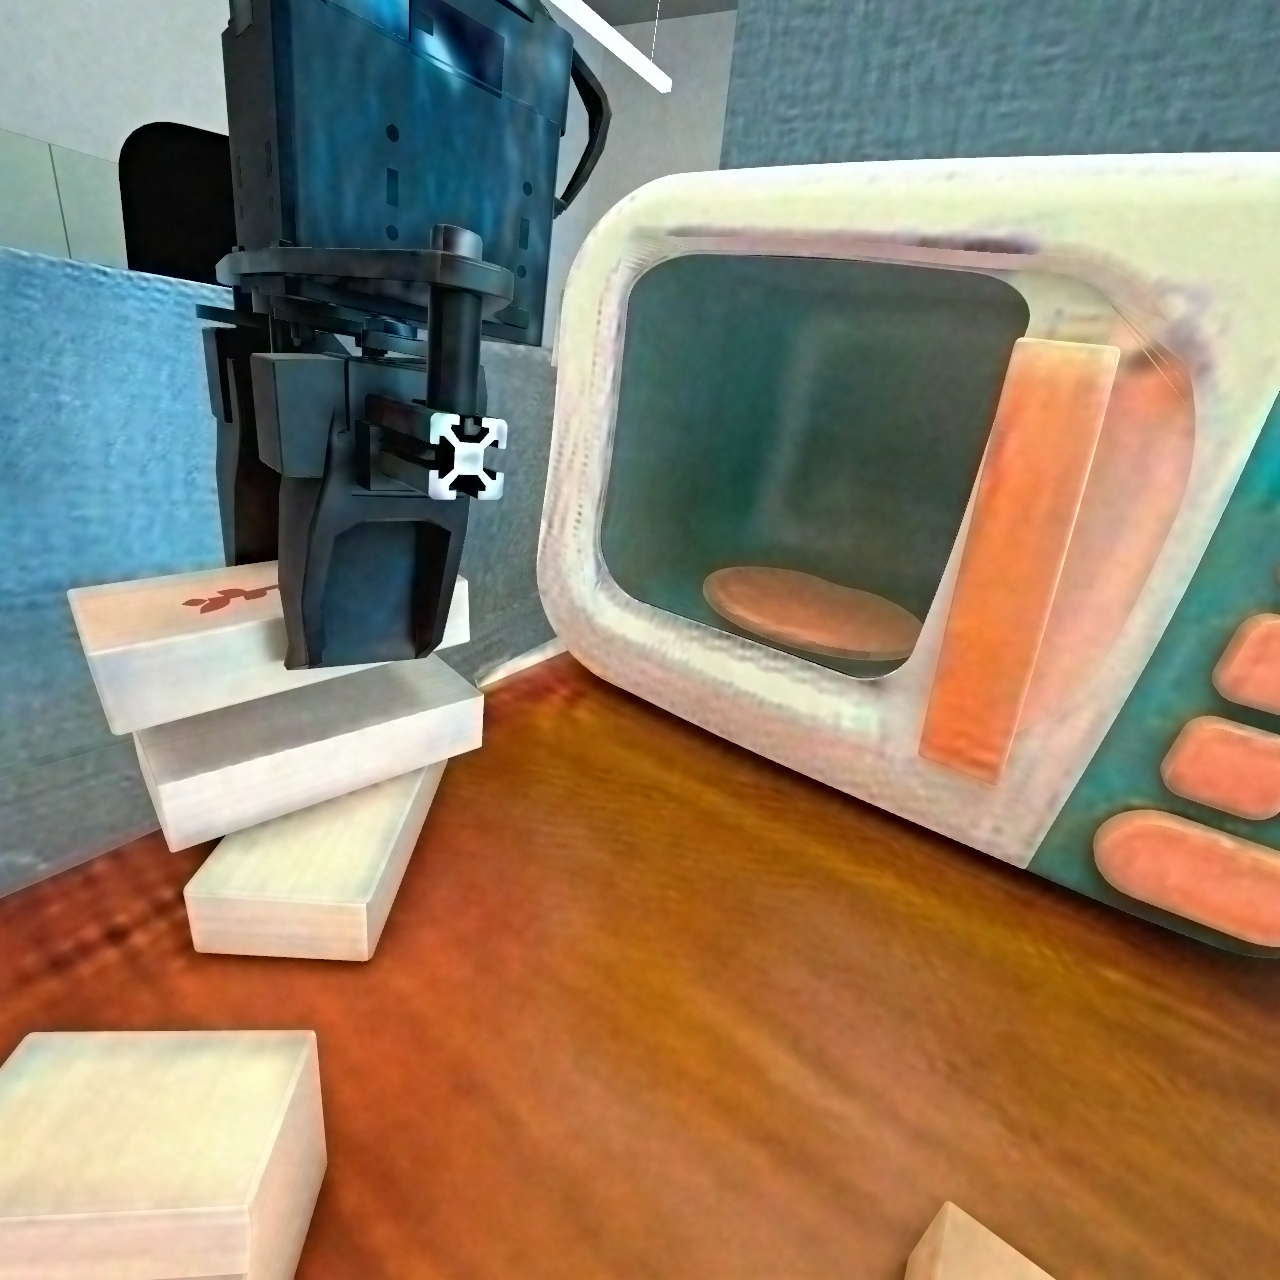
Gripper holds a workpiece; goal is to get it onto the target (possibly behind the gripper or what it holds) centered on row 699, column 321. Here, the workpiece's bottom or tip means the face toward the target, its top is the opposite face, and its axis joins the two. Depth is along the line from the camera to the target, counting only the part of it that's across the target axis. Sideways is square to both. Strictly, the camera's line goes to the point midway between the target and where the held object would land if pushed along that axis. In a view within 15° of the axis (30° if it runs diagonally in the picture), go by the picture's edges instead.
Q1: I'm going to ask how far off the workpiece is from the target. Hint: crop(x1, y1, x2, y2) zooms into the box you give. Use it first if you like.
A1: crop(10, 460, 660, 1110)
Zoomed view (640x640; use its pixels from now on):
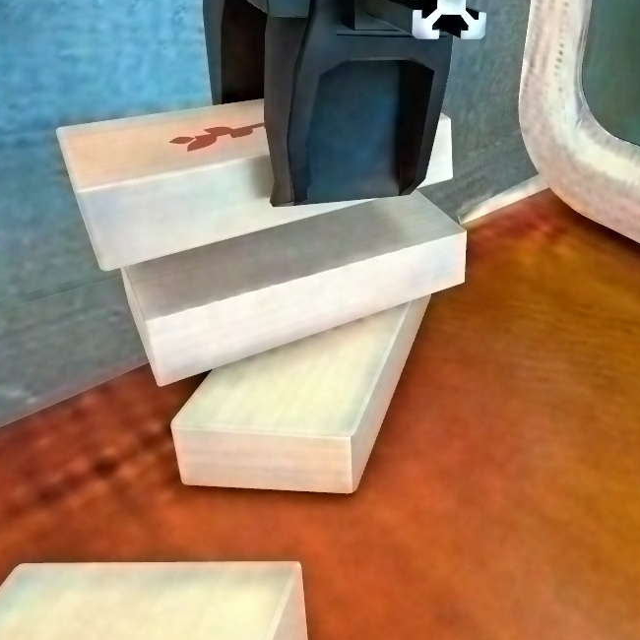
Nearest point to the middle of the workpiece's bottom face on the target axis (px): x=303, y=184
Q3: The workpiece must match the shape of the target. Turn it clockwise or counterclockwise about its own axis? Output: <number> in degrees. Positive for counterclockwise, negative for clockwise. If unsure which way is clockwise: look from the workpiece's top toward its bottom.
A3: 0
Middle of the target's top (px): x=306, y=235
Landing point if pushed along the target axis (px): x=286, y=239
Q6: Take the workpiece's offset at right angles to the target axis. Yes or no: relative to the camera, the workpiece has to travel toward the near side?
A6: No
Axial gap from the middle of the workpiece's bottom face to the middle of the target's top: 12.1 mm
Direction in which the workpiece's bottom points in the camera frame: [-0.09, 0.90, 0.43]
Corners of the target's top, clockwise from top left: x=112, y=239, x=409, y=182, x=469, y=232, x=142, y=321
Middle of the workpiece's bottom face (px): x=282, y=188
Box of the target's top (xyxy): [112, 182, 469, 321]
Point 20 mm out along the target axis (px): x=301, y=149
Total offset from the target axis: 3.9 mm
